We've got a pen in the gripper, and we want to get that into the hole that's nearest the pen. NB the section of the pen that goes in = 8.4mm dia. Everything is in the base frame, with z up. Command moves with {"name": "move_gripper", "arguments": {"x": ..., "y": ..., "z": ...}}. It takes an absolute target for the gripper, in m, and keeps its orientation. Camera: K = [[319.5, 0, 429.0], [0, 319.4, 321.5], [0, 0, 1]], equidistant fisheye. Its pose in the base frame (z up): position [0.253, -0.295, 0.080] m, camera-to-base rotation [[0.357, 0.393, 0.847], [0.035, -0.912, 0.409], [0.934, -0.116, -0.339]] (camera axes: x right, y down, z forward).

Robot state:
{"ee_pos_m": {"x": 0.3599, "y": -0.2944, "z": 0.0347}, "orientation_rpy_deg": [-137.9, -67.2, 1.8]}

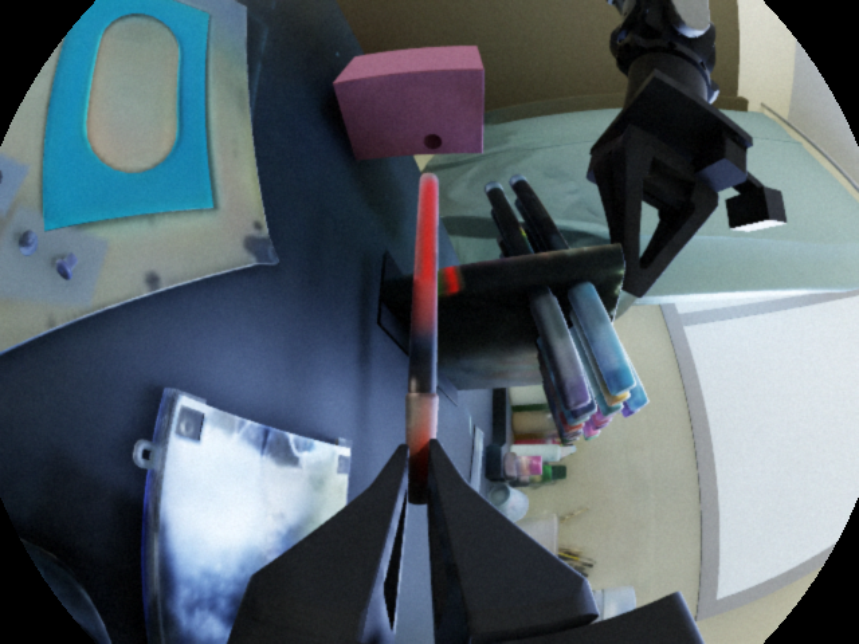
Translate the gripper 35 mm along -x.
{"name": "move_gripper", "arguments": {"x": 0.3249, "y": -0.2944, "z": 0.0347}}
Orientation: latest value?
[-137.9, -67.2, 1.8]
